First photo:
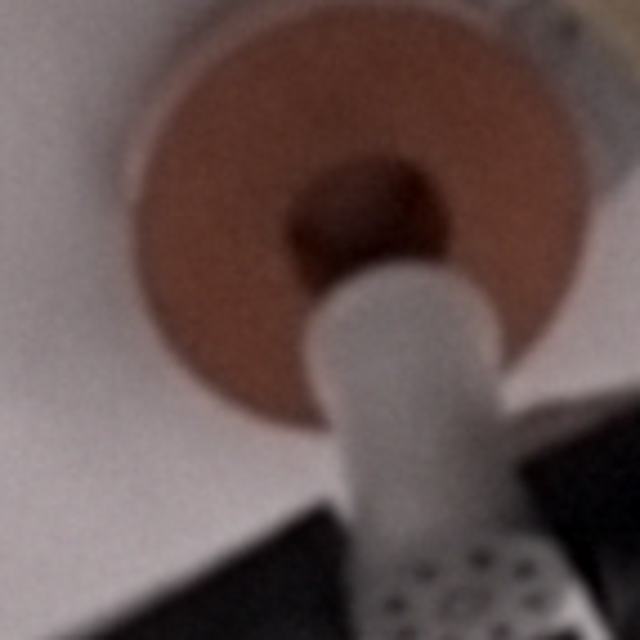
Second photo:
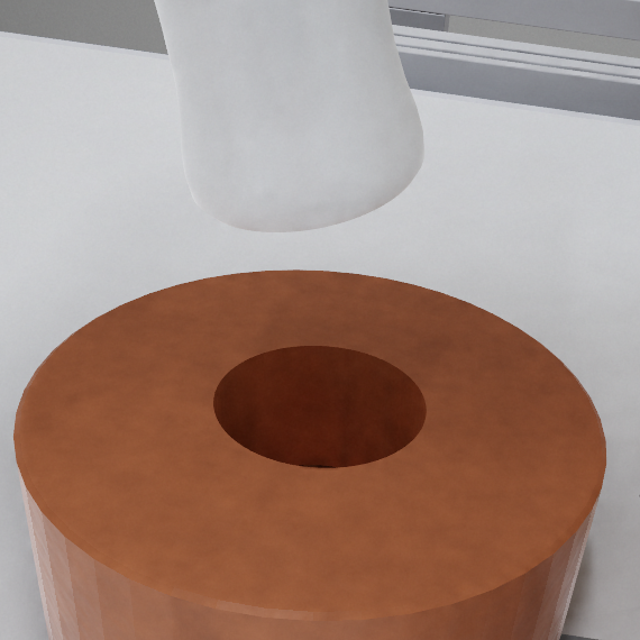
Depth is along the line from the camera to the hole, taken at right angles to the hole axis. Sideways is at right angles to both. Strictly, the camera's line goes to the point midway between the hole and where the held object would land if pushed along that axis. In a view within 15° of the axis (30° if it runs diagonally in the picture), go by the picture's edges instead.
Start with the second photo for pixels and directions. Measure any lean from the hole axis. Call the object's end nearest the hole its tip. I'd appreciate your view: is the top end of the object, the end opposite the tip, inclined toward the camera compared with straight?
Yes
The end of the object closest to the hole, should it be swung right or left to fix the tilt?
It should be swung left.
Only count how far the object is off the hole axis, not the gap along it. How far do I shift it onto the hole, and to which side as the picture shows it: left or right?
3 mm to the right
